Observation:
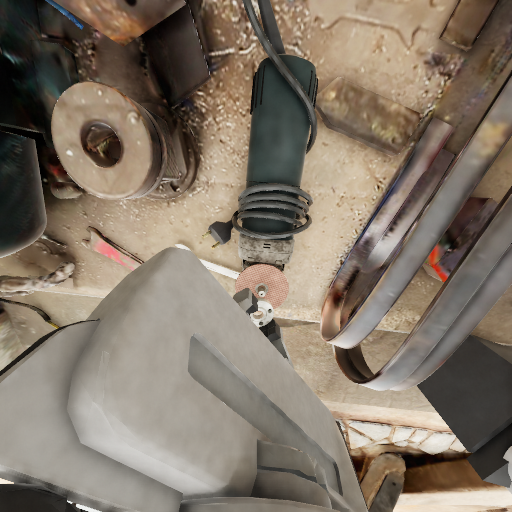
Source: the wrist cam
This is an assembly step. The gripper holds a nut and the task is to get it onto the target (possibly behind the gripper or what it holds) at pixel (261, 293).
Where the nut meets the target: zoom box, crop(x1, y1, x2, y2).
crop(210, 250, 310, 350)
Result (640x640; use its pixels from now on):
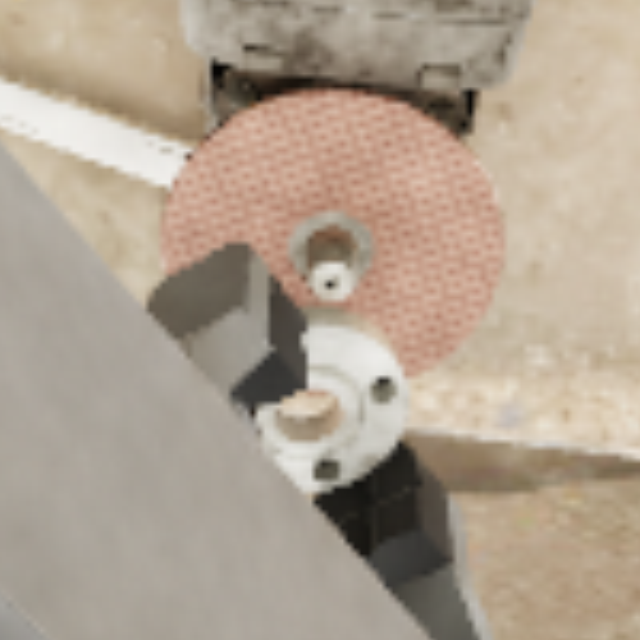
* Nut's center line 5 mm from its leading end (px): [308, 411]
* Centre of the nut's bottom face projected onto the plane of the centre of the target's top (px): [308, 269]
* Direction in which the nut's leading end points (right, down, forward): [-0.12, -0.36, 0.92]
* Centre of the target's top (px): [331, 281]
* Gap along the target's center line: 35.5 mm
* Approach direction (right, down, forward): [0.03, -0.33, 0.94]
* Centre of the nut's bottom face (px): [304, 390]
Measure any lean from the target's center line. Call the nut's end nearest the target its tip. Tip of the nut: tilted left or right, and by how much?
Left by 8.4°
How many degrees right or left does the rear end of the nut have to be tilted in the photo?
8.4° left.
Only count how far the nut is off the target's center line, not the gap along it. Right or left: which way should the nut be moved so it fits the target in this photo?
right
